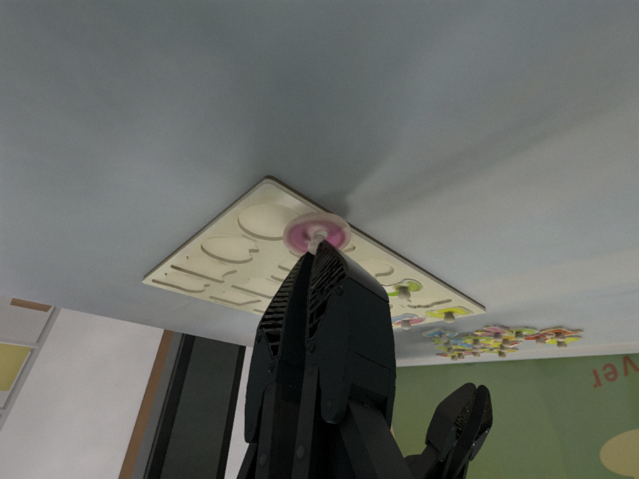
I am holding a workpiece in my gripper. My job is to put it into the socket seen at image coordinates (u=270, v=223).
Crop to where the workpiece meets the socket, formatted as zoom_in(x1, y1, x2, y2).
zoom_in(200, 100, 450, 350)
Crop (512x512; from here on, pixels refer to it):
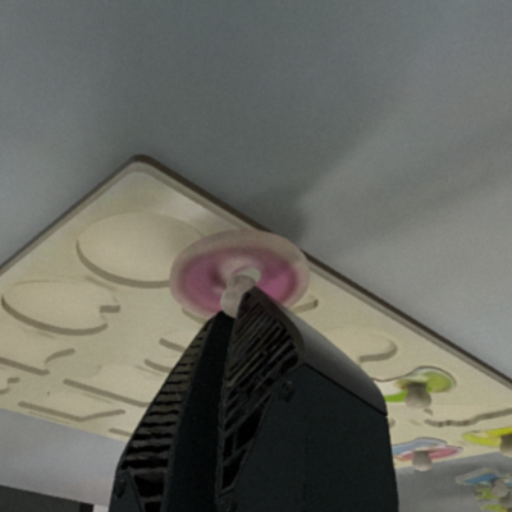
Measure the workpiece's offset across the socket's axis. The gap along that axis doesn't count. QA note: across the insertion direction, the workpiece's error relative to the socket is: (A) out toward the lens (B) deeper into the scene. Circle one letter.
A
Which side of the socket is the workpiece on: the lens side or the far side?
the lens side
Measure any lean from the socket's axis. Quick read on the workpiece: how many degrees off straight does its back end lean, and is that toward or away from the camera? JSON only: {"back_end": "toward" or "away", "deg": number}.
{"back_end": "toward", "deg": 6.6}
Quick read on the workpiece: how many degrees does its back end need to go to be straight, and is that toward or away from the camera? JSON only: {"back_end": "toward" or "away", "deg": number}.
{"back_end": "away", "deg": 6.6}
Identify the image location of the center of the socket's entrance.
(144,254)
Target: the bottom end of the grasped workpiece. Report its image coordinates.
(237,275)
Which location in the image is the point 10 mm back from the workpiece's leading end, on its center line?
(235,302)
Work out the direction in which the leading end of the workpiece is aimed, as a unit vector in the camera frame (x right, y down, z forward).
[0.06, -0.80, 0.60]
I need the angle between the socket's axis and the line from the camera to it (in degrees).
57.9°
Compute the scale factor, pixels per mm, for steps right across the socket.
3.2
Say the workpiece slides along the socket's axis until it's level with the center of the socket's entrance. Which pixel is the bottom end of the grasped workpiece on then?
(238,254)
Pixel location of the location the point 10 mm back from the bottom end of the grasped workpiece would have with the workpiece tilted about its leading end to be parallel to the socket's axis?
(235,304)
